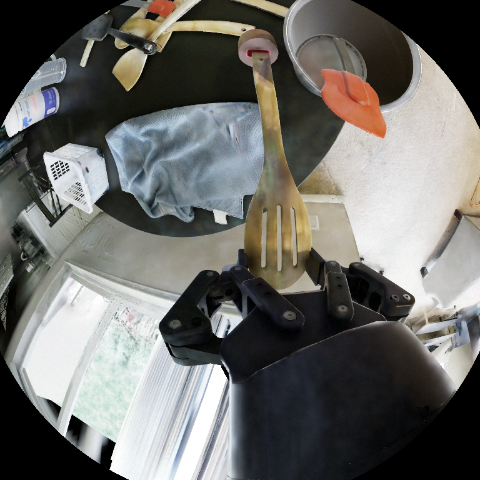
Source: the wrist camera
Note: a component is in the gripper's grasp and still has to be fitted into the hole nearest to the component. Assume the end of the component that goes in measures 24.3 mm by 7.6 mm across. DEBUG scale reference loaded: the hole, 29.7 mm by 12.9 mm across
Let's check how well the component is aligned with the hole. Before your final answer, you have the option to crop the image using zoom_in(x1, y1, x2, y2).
zoom_in(210, 10, 310, 110)
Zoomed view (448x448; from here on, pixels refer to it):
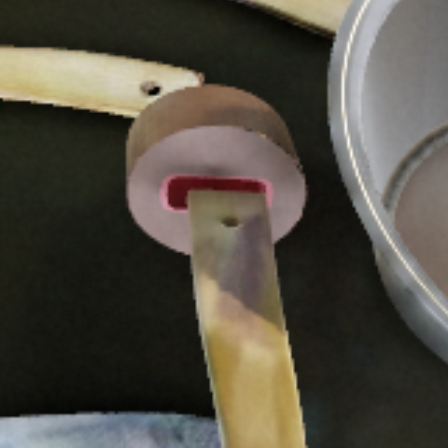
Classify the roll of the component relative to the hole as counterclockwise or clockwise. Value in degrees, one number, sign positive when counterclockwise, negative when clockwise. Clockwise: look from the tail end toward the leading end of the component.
0
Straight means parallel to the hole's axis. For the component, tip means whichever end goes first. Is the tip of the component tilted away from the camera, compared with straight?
No
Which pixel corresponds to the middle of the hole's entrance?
(216, 194)
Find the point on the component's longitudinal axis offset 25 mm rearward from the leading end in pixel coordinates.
(233, 236)
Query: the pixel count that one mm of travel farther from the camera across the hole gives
2.5
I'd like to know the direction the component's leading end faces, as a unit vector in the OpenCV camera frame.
[-0.02, -1.00, -0.01]
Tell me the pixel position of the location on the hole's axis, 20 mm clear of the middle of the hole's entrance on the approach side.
(220, 222)
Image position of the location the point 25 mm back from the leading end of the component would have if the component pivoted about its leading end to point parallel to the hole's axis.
(232, 232)
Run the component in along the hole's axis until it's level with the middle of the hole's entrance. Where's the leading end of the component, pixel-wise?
(226, 193)
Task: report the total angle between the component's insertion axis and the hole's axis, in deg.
4
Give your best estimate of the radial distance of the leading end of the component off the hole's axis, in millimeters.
2.8
